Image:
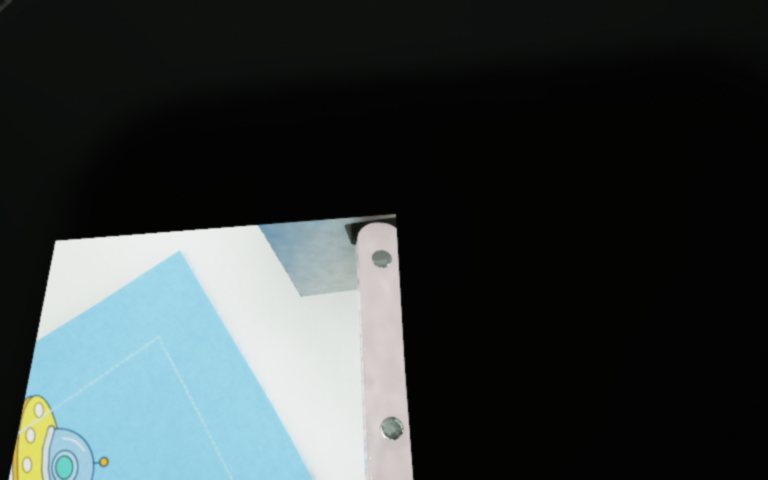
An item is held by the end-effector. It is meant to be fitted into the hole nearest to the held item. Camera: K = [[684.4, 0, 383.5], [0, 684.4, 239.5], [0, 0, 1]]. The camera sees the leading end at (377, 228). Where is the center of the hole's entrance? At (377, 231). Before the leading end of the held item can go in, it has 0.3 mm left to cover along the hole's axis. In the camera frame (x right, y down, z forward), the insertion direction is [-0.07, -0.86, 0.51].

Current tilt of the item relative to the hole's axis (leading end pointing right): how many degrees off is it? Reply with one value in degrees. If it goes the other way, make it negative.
0.7
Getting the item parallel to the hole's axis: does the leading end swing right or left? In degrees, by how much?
0.7° left
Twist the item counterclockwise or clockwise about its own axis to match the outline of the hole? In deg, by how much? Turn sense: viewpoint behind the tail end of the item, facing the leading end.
16.4° counterclockwise
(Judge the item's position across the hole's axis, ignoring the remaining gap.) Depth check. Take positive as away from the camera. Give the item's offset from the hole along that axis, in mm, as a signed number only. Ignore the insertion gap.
-2.0
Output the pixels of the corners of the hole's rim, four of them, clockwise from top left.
(343, 224), (404, 215), (409, 237), (351, 245)
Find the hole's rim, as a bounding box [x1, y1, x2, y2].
[343, 215, 409, 245]
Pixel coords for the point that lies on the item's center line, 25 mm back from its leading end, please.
(382, 309)
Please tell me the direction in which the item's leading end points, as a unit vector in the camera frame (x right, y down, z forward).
[-0.06, -0.86, 0.51]
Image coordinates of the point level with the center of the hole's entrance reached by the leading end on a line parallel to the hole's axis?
(377, 227)
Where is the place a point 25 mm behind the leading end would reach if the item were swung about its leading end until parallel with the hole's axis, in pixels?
(383, 309)
